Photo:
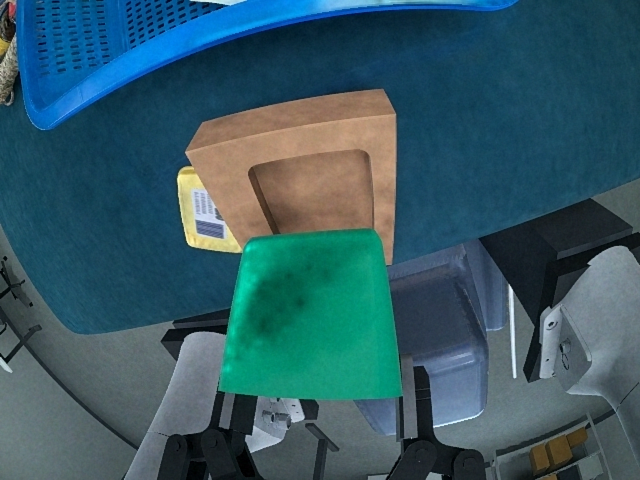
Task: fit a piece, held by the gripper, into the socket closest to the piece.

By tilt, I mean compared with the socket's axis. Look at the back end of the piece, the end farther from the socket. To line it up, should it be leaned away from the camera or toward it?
Toward it
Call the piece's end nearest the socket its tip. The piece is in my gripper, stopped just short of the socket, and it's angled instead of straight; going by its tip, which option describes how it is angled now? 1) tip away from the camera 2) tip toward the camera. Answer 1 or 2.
2
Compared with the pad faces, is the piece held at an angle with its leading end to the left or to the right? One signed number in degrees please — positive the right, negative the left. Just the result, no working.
0
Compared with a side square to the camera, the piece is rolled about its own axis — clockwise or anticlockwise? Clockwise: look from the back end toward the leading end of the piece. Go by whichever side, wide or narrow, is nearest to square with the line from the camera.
anticlockwise
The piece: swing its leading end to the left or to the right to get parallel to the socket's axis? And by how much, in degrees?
2° left
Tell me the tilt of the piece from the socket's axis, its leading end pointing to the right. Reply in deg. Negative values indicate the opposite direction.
+2
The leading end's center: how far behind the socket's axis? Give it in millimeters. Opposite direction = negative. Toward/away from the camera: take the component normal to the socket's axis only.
+8
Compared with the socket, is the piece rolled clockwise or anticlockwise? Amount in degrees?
0°
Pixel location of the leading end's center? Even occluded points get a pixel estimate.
[322, 264]
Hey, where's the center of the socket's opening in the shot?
[318, 211]
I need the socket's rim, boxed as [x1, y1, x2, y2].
[242, 146, 375, 256]
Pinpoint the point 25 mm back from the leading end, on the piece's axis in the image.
[321, 311]
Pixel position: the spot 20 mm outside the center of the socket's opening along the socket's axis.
[319, 239]
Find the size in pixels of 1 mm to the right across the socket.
1.8
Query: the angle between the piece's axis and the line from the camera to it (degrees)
66
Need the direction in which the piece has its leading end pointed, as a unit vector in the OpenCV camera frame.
[0.01, -0.87, 0.49]
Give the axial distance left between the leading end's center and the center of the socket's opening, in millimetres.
30
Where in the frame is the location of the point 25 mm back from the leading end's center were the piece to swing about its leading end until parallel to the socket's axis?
[323, 308]
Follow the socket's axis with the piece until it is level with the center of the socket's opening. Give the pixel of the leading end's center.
[321, 221]
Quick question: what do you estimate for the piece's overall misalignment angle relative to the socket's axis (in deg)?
9
